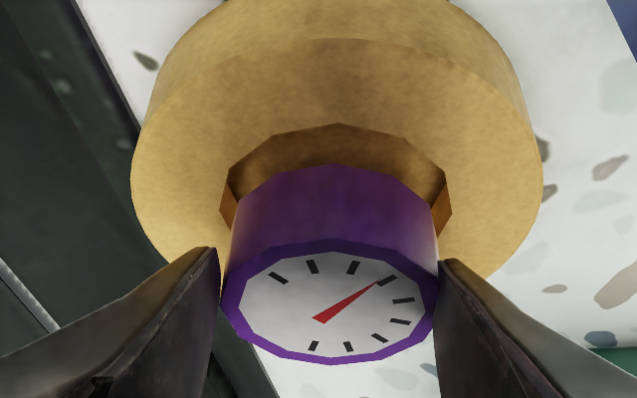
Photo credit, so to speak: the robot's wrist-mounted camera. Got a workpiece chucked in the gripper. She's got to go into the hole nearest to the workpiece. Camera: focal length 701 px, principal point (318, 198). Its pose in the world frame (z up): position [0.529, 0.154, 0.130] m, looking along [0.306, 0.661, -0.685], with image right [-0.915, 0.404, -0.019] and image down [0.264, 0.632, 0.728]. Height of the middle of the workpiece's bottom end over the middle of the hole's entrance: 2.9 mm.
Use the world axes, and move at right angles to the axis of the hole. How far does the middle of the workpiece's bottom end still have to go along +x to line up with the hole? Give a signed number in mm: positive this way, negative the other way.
-2

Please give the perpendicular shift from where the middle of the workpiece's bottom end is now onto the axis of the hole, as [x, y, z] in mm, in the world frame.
[-2.5, -4.5, 0.0]

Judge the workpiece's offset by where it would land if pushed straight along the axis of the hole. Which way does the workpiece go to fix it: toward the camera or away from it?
Toward the camera, 5 mm.

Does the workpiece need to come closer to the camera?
Yes.

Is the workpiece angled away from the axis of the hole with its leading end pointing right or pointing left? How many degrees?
0 degrees

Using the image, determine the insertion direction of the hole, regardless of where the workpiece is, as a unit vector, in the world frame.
[0.00, 0.00, -1.00]

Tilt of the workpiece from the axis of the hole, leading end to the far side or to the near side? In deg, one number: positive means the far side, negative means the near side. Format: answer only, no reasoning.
-1
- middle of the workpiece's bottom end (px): (333, 236)
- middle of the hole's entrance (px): (335, 211)
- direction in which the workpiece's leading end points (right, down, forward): [0.03, -0.74, 0.68]
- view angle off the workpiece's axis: 50 degrees
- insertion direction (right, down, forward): [0.02, -0.73, 0.69]
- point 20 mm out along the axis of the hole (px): (335, 283)
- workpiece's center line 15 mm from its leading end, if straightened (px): (332, 289)
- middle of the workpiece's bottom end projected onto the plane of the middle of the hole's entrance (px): (333, 226)
